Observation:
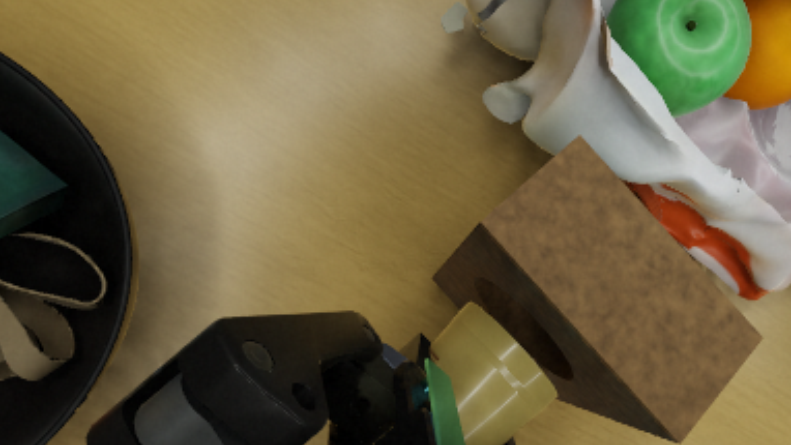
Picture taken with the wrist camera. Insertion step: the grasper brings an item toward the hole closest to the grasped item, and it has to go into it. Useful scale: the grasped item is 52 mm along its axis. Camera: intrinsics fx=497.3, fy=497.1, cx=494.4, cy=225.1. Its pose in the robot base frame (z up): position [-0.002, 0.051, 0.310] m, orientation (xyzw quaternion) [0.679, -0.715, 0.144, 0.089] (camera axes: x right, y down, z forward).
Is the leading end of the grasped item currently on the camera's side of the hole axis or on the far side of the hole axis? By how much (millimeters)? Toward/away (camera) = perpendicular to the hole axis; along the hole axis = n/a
Hard to tell from this view: somewhere between 9 mm to the camera's side and 7 mm to the far side. A closer look or another angle would help.

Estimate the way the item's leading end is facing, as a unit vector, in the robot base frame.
[0.62, -0.78, 0.06]

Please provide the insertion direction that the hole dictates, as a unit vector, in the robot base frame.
[0.61, -0.79, 0.00]

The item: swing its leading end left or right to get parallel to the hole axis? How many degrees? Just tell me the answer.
0°

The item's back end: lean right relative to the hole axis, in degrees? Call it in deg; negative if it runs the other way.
0

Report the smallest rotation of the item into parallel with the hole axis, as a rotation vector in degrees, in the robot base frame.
[3, 2, -1]
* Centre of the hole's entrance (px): (521, 328)
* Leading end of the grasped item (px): (512, 348)
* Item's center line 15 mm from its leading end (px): (481, 378)
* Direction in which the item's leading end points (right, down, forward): [0.72, -0.65, 0.24]
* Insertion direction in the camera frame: [0.71, -0.63, 0.30]
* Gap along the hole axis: 8 mm
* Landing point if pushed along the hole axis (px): (527, 332)
